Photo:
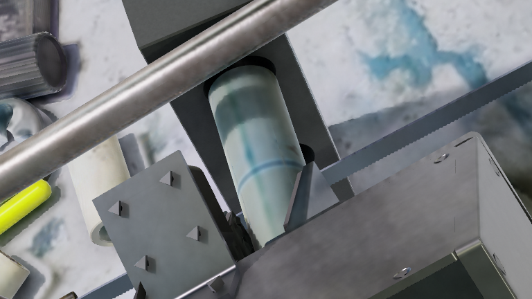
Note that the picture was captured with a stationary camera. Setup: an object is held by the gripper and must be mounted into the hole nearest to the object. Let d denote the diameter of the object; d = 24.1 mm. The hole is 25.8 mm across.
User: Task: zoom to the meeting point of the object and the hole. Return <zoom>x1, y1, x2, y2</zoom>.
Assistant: <zoom>100, 0, 370, 270</zoom>
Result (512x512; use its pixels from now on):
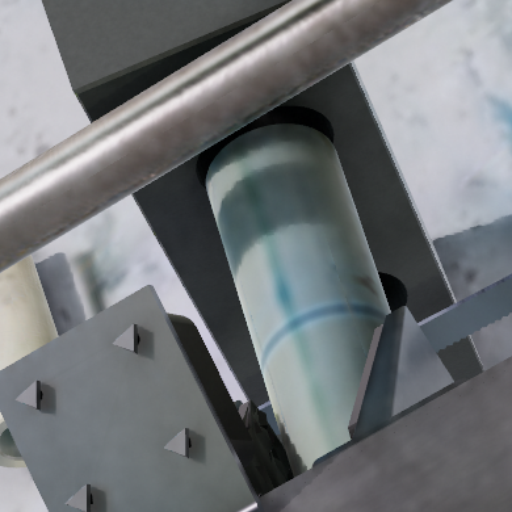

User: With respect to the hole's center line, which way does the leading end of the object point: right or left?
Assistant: right

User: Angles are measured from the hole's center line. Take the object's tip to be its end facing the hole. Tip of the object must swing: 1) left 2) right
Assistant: 1

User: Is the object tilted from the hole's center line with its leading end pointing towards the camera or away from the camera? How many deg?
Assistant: 7 deg away

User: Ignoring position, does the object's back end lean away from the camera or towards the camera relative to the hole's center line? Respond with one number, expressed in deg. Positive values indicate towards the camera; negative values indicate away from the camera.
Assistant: 7
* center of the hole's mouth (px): (265, 153)
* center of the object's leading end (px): (271, 170)
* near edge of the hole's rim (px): (250, 113)
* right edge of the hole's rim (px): (332, 127)
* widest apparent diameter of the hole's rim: 145 px
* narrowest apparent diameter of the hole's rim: 83 px
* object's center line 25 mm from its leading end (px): (303, 271)
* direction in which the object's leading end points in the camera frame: [-0.23, -0.73, 0.65]
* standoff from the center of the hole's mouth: 3.9 mm
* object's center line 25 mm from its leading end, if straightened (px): (313, 279)
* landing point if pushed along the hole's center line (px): (264, 153)
